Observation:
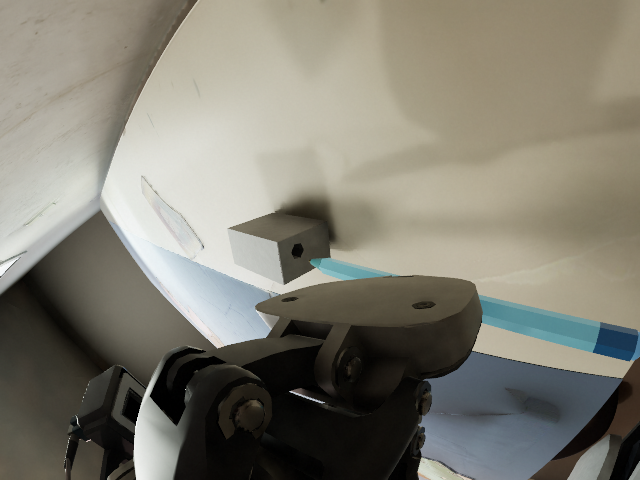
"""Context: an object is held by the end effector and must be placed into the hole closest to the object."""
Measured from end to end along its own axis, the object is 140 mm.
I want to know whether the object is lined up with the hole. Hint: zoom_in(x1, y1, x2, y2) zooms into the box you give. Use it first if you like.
zoom_in(260, 200, 360, 300)
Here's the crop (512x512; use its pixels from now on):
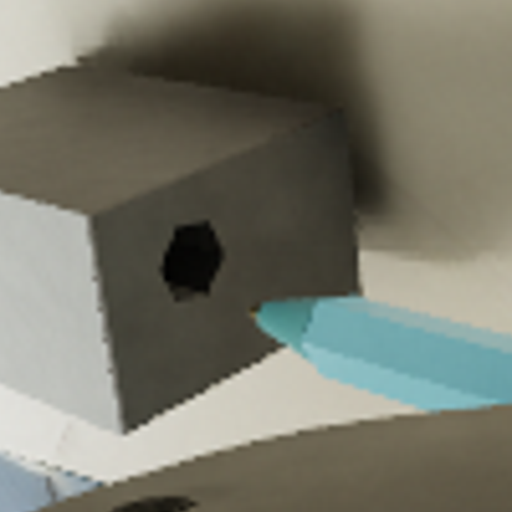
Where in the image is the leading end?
[250, 309]
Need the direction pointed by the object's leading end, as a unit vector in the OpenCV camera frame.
[-0.59, -0.11, 0.80]
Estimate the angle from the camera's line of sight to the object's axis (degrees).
35.8
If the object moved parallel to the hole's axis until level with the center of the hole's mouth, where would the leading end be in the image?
[172, 286]
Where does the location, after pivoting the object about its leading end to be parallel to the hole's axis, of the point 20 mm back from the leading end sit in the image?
[407, 356]
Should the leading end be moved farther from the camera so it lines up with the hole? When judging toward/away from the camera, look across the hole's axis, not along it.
Yes
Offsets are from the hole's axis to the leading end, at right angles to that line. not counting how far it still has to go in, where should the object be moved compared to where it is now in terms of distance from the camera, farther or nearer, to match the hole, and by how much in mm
farther, 1.8 mm
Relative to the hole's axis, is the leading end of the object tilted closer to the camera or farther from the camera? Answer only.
Farther
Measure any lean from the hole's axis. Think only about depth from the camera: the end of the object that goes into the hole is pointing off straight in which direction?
Away from the camera
